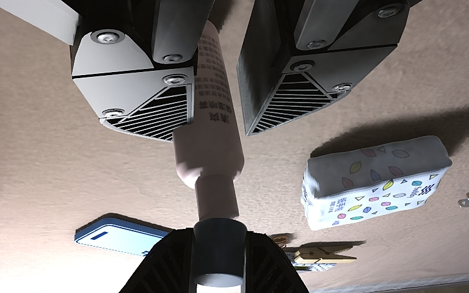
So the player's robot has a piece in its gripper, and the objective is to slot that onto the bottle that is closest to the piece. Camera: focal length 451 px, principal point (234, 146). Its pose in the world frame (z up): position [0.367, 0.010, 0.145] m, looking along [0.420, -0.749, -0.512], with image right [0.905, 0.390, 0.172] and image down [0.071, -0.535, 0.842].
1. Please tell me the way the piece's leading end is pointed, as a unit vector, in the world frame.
[0.19, 0.07, -0.98]

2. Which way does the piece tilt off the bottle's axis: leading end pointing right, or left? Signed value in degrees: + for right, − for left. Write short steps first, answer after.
Leading end at (220, 226)
10 mm back along its center line: (218, 262)
If it were straight, that would be at (226, 261)
The difference has a component of 7.5 px left
At about 3.75 px/mm, that's 7.5 / 3.75 = 2.0 mm
Its rear end leans asin(2.0 / 10) = 12° that way, so its leading end points right
=> +12

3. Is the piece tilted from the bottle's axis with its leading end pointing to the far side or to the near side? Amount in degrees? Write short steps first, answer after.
Leading end at (220, 226)
10 mm back along its center line: (218, 262)
If it were straight, that would be at (226, 261)
The difference has a component of 0.2 px to the near side
At about 1.12 px/mm, that's 0.2 / 1.12 = 0.2 mm
Its rear end leans asin(0.2 / 10) = 1° that way, so its leading end points to the far side
=> 1 degree to the far side

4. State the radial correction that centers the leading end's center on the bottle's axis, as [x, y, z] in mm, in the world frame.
[0.3, -0.5, 0.0]

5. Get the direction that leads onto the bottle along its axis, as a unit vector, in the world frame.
[0.00, 0.00, -1.00]
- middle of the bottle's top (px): (219, 218)
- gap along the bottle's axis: 2.8 mm
